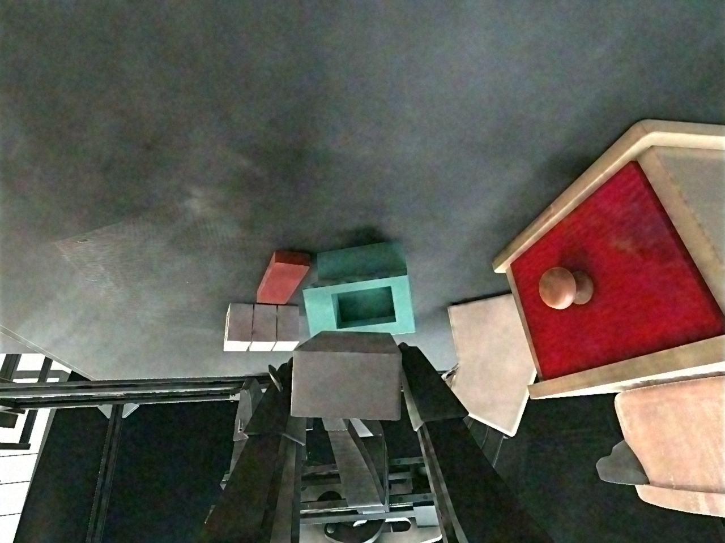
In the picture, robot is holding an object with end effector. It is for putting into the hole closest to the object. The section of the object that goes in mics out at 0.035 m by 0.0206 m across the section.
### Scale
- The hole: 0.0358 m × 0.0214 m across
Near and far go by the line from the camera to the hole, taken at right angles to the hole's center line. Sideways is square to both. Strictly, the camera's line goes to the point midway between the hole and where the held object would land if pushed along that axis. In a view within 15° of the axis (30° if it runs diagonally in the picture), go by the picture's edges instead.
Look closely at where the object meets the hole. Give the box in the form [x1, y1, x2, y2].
[180, 230, 460, 510]
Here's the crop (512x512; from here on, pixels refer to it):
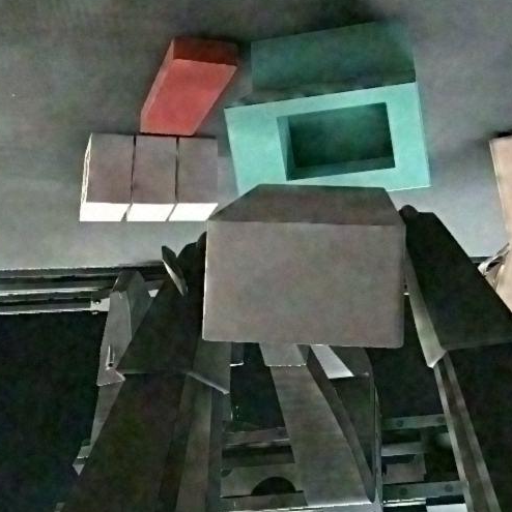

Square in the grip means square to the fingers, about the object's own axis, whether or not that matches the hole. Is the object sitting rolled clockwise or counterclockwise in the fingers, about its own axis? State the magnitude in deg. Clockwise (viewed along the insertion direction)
10° clockwise

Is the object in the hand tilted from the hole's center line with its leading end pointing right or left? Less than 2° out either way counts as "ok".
ok

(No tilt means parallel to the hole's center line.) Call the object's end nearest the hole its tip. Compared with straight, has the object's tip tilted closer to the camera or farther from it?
Farther from the camera.

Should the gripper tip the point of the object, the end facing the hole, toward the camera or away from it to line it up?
Toward the camera

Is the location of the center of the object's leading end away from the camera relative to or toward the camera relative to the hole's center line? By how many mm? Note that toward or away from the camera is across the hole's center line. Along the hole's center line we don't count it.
15.6 mm away

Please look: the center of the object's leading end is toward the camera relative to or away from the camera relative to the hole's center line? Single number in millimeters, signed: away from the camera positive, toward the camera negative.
15.6

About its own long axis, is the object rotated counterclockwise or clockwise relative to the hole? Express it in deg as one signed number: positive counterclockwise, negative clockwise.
-10

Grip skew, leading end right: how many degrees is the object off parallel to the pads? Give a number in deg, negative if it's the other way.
0

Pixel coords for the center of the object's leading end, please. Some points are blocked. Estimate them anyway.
[320, 222]

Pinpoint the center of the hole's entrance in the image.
[335, 142]

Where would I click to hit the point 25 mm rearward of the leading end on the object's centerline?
[316, 238]

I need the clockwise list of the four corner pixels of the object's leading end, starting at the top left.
[259, 183], [384, 187], [382, 262], [257, 258]

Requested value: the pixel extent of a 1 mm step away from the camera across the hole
3.0

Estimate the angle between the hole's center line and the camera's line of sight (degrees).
14

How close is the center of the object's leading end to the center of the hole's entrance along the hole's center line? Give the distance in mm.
Hard to tell from nearly end-on: roughly 17 to 39 mm. A side view would settle it.

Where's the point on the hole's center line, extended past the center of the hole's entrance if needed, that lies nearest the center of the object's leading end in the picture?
[323, 164]

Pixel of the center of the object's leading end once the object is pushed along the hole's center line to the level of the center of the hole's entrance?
[333, 192]
